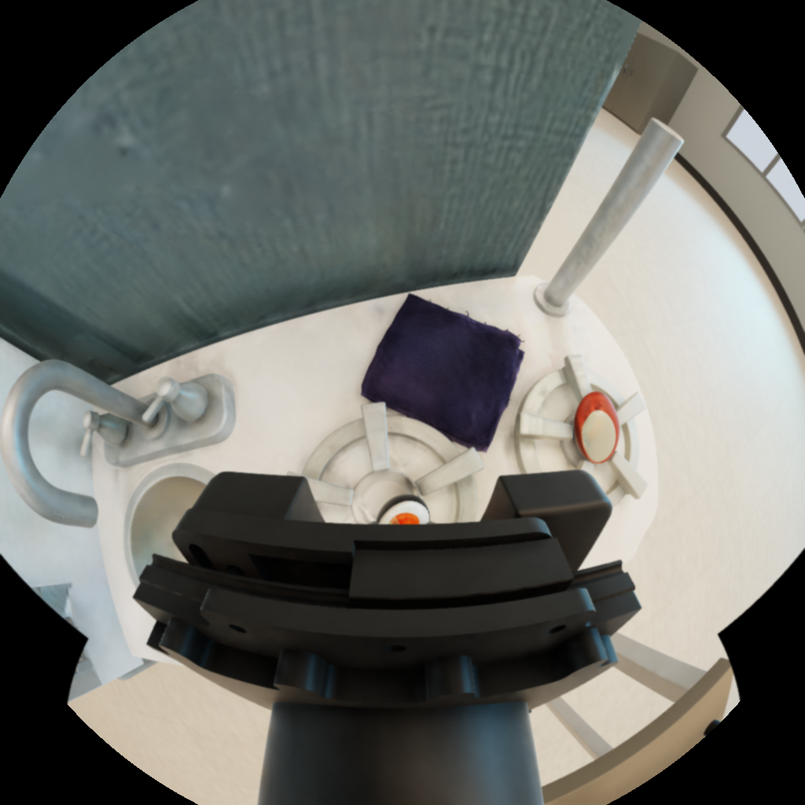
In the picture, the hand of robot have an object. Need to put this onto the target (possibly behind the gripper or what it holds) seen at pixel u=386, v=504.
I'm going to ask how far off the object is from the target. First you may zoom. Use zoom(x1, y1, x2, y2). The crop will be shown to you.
zoom(310, 450, 470, 610)
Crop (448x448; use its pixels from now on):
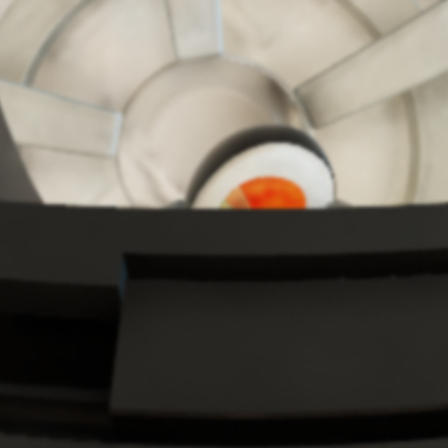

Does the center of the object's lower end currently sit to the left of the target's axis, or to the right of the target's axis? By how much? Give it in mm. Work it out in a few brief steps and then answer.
Leading end at [255, 197], target at [213, 153]
Gap along the axis ≈ 29.1 mm
Pushed straight on, it lands at [252, 188]
Its miss has a component of 38.5 px to the right
Scale that way ≈ 4.1 px/mm
Offset = 38.5 / 4.1 = 9.4 mm
Answer: right, 9.4 mm

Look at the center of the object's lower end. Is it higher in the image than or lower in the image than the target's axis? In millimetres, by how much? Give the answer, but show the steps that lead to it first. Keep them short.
Leading end at [255, 197], target at [213, 153]
Gap along the axis ≈ 29.1 mm
Pushed straight on, it lands at [252, 188]
Its miss has a component of 35.1 px toward the bottom of the picture
Scale that way ≈ 4.01 px/mm
Offset = 35.1 / 4.01 = 8.8 mm
Answer: lower, 8.8 mm

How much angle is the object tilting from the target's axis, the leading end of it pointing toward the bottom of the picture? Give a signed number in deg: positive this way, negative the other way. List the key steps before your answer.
Leading end at [255, 197]
10 mm back along its center line: [259, 208]
If it were straight, that would be at [256, 201]
The difference has a component of 6.6 px toward the bottom of the picture
At about 4.87 px/mm, that's 6.6 / 4.87 = 1.4 mm
Its tail end leans asin(1.4 / 10) = 8° that way, so its leading end points toward the top of the picture
Answer: -8

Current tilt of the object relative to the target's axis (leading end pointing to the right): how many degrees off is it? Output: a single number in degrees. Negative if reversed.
-3

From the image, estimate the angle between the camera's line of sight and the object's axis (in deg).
13 degrees

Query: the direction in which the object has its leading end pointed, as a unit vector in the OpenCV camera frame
[-0.09, 0.16, 0.98]

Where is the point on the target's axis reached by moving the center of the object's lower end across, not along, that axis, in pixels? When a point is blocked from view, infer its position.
[211, 157]

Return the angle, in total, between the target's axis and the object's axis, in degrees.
9 degrees
